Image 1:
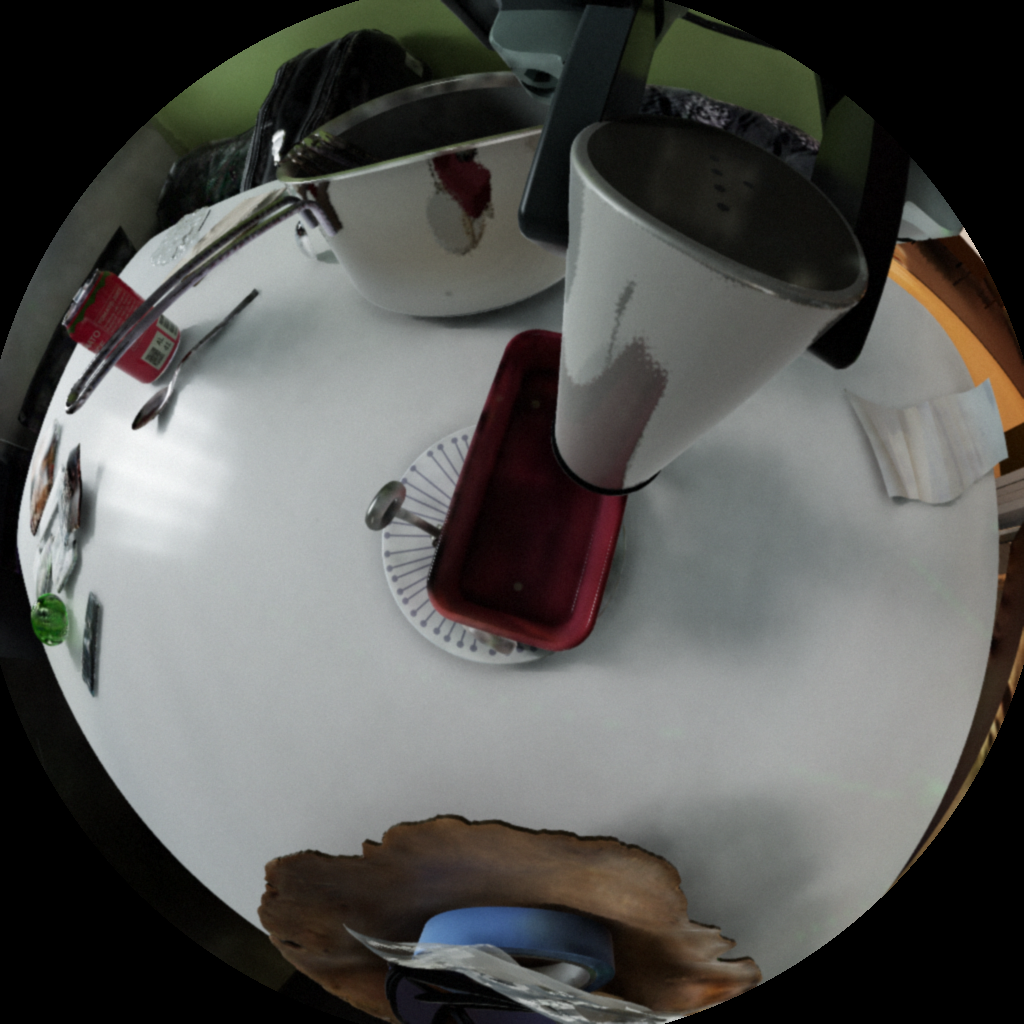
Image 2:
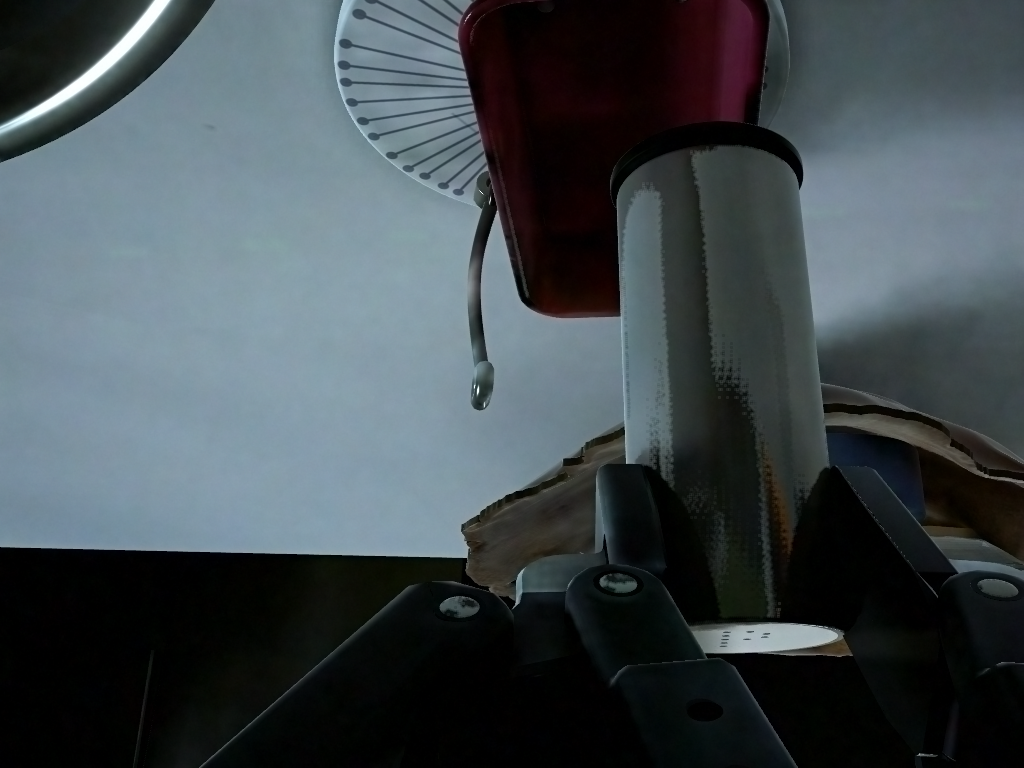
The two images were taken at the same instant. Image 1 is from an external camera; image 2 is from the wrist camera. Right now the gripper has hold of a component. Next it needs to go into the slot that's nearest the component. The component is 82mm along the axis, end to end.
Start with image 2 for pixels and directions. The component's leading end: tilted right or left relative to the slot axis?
left
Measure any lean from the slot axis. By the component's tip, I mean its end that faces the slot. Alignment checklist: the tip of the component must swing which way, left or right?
right
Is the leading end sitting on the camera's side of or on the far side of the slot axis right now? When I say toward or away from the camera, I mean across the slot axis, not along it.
camera's side
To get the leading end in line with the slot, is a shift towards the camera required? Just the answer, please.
no
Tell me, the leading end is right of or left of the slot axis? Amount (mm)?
right, 15 mm
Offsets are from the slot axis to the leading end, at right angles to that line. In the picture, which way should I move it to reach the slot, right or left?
left
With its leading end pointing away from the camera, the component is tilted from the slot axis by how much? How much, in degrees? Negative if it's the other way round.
-4
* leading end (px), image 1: (610, 437)
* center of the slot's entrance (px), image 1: (548, 468)
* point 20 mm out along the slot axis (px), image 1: (547, 442)
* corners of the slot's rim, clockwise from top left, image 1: (519, 329), (646, 358), (579, 650), (427, 603)
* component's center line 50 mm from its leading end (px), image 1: (660, 341)
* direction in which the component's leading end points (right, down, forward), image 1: [0.08, 0.12, 0.99]
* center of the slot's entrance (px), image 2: (621, 186)
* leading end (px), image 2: (704, 176)
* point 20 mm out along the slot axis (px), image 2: (620, 274)
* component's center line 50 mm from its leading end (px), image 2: (723, 439)
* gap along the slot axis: 7 mm
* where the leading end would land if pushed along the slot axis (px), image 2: (703, 145)
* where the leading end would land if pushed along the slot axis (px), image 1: (606, 446)
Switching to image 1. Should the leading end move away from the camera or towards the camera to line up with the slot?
towards
